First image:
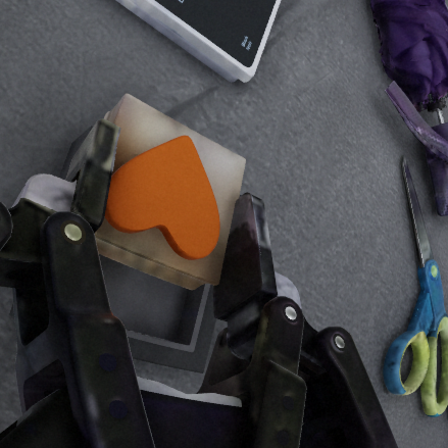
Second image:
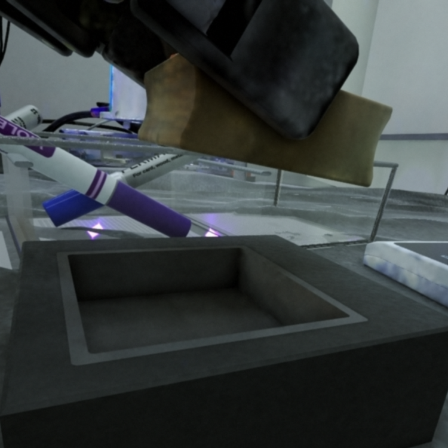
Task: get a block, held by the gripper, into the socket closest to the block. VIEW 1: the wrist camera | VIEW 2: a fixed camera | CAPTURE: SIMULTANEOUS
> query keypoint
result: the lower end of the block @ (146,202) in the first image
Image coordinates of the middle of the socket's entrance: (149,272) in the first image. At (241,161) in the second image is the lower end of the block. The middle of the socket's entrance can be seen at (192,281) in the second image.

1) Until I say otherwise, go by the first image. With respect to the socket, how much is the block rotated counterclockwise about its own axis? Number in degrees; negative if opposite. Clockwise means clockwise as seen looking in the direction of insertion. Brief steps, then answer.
Across its leading end, its midline runs from (81,170) to (205,229)
Matched to the socket, that would run from (80,173) to (206,226)
So it's rolled about 3° clockwise
Final answer: -3

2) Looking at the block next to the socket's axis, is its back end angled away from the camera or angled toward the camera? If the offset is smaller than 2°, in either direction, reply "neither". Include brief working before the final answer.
Leading end at (146,202)
20 mm back along its center line: (175,187)
If it were straight, that would be at (173,194)
The difference has a component of 3.3 px away from the camera
At about 2.86 px/mm, that's 3.3 / 2.86 = 1.2 mm
Its back end leans asin(1.2 / 20) = 3° that way, so its leading end points toward the camera
Final answer: away

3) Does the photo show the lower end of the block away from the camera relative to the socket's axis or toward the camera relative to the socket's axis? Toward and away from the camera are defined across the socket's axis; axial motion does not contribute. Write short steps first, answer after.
The first image: leading end at (146,202), socket at (149,272)
The second image: leading end at (241,161), socket at (192,281)
Let g be the gap along the axis, d the offset away from the first image's camera, and s the offset downward in the first image
s ≈ -26.2 mm
In the first image it looks -1.1 mm out along the axis: 0.41 g + 0.9 d + 0.16 s = -1.1
In the second image it looks 33.1 mm out along the axis: 0.94 g - 0.24 d - 0.25 s = 33.1
Solving: g = 26.1 mm, d = -8.4 mm
Final answer: toward
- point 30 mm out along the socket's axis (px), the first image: (185,273)
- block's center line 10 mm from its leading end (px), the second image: (249,122)
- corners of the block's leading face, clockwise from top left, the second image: (136,139), (275,168), (371,188), (180,149)
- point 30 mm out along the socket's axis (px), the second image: (198,144)
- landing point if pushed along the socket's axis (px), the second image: (234,254)
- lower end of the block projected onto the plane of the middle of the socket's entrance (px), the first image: (119,210)

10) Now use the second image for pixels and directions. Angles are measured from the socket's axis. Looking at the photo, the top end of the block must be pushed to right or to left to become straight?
left

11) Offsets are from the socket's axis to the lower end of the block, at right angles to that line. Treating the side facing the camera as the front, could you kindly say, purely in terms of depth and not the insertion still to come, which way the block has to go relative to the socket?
Toward the front

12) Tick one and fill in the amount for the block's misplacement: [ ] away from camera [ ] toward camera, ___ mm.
Away from camera, 25.6 mm
